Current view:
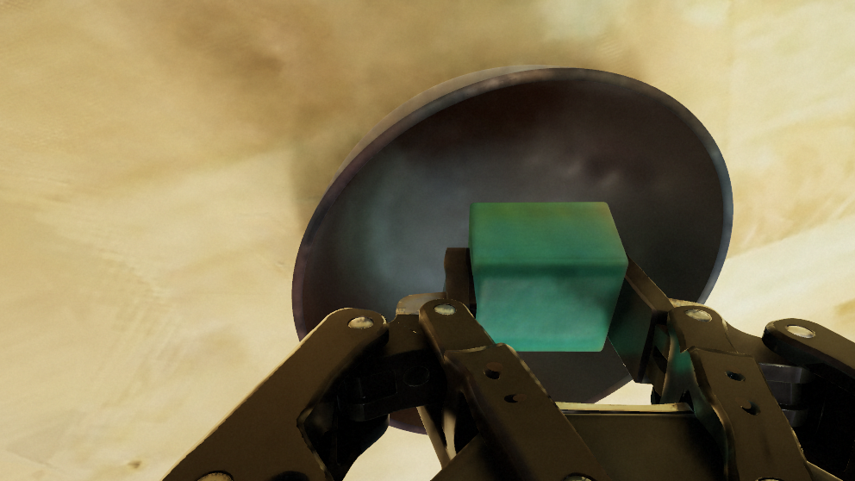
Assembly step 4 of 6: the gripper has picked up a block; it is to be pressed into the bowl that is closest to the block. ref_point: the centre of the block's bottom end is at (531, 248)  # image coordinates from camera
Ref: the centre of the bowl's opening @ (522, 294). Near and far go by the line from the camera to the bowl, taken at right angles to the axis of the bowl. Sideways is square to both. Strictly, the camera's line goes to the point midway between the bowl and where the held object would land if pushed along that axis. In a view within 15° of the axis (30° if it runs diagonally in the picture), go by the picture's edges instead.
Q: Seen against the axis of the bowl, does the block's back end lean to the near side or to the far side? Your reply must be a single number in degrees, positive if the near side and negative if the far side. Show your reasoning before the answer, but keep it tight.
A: Leading end at (531, 248)
20 mm back along its center line: (540, 295)
If it were straight, that would be at (555, 288)
The difference has a component of 0.4 px to the far side
At about 2.51 px/mm, that's 0.4 / 2.51 = 0.2 mm
Its back end leans asin(0.2 / 20) = 1° that way, so its leading end points to the near side
Answer: -1
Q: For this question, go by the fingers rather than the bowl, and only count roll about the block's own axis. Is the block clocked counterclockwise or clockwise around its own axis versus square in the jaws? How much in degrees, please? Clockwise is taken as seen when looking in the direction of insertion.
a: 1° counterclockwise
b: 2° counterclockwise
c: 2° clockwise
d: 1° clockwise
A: b
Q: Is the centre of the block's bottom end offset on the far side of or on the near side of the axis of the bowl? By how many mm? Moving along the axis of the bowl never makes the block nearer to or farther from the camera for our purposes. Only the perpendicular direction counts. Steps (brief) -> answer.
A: Leading end at (531, 248), bowl at (522, 294)
Gap along the axis ≈ 18.6 mm
Pushed straight in, it lands at (512, 216)
Its miss has a component of 73.0 px to the near side
Scale that way ≈ 2.11 px/mm
Offset = 73.0 / 2.11 = 34.6 mm
Answer: near side, 34.6 mm
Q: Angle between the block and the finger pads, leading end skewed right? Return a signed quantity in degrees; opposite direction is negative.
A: 0
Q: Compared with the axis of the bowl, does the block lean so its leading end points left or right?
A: right
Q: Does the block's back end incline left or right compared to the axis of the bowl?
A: left
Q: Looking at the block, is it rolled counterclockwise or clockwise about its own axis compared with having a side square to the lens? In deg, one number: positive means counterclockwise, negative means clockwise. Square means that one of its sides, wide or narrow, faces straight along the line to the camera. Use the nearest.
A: -14
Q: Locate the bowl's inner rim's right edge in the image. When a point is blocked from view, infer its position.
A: (725, 189)
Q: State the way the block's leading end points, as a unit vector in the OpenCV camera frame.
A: [0.01, -0.67, 0.75]
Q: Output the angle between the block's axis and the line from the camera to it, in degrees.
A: 43°
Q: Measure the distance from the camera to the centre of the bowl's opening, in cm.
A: 21.0 cm
